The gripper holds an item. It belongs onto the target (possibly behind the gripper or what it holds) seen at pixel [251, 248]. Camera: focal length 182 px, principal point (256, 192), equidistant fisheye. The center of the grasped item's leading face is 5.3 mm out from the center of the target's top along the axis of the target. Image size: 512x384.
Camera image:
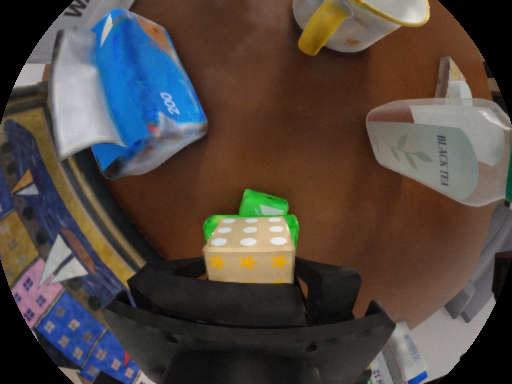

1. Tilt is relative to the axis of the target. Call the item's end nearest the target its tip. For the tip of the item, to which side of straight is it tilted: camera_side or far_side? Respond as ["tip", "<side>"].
["tip", "far_side"]
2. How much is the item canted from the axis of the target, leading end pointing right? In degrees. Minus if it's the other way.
1
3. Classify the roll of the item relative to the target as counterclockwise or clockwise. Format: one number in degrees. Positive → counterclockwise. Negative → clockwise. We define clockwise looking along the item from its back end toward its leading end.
2
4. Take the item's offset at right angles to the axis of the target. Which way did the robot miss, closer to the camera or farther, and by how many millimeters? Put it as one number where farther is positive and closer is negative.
-8.1 mm
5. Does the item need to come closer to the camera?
No.
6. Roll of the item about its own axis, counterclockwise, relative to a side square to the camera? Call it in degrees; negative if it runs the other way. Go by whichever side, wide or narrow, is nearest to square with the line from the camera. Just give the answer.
8
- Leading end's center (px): (253, 245)
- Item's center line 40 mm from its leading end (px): (251, 273)
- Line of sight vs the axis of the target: 38°
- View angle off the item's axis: 29°
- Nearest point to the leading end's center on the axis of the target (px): (250, 252)
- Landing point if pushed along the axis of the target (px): (254, 242)
